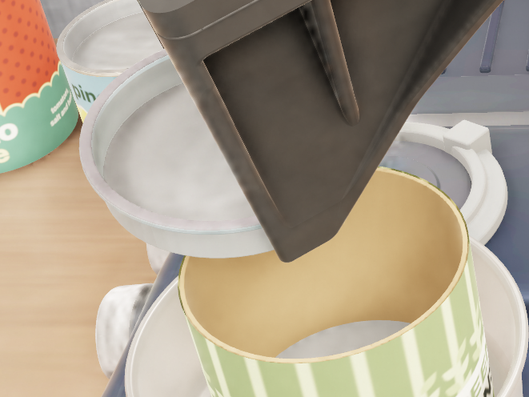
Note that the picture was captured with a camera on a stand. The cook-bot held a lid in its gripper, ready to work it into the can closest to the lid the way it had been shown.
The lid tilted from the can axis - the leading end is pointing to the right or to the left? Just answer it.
left

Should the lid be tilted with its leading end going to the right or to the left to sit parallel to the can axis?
right

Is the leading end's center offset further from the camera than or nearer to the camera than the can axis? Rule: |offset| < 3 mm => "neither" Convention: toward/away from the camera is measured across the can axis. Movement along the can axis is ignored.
further

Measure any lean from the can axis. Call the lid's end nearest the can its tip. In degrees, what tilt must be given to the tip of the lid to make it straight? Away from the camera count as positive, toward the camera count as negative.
-7°

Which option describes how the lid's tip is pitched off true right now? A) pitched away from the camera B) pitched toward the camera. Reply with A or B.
A
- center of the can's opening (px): [322, 255]
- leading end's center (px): [236, 159]
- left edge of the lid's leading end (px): [100, 186]
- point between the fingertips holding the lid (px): [253, 148]
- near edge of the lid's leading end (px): [256, 255]
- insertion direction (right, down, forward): [0.17, 0.82, 0.54]
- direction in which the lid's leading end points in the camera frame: [0.06, 0.77, 0.64]
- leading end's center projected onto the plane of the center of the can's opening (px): [253, 221]
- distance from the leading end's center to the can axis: 21.7 mm
